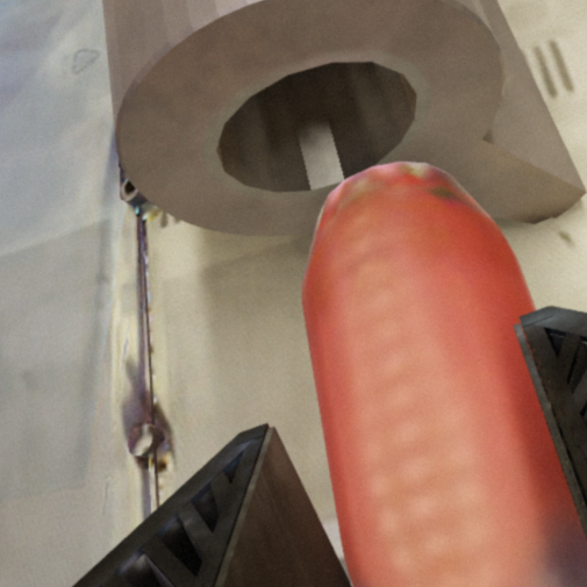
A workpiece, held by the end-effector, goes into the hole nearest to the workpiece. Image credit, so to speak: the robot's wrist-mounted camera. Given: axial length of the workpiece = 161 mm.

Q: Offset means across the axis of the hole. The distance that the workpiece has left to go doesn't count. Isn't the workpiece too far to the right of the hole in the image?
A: Yes
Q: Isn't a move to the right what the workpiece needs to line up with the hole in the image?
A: No
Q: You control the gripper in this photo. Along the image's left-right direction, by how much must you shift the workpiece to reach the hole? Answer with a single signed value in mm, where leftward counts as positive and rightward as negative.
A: +4.7 mm
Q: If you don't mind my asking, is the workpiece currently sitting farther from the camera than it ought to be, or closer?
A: closer
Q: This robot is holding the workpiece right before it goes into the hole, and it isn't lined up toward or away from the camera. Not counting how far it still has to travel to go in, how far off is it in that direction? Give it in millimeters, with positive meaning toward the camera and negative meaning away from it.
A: +0.6 mm
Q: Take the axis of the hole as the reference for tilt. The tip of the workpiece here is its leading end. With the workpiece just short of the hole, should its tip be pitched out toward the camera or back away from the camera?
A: Out toward the camera
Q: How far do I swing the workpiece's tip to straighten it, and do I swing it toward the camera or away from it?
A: 4°, toward the camera
